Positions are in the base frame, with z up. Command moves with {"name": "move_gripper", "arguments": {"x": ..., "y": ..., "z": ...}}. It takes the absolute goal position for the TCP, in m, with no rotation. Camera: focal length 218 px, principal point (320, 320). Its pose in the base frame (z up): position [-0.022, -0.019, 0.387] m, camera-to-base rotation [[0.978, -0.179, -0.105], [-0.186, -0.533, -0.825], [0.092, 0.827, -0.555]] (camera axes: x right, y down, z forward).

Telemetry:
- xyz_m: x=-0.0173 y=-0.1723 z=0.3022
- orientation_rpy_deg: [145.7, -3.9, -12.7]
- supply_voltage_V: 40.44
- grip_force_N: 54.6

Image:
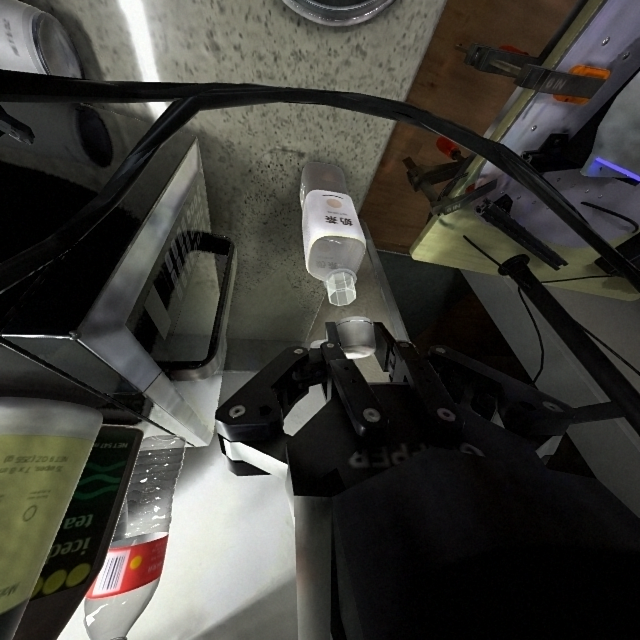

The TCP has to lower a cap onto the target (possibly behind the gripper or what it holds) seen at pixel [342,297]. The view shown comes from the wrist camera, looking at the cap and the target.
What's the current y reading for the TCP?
-0.1723 m
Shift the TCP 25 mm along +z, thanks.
{"name": "move_gripper", "arguments": {"x": -0.0173, "y": -0.1723, "z": 0.3272}}
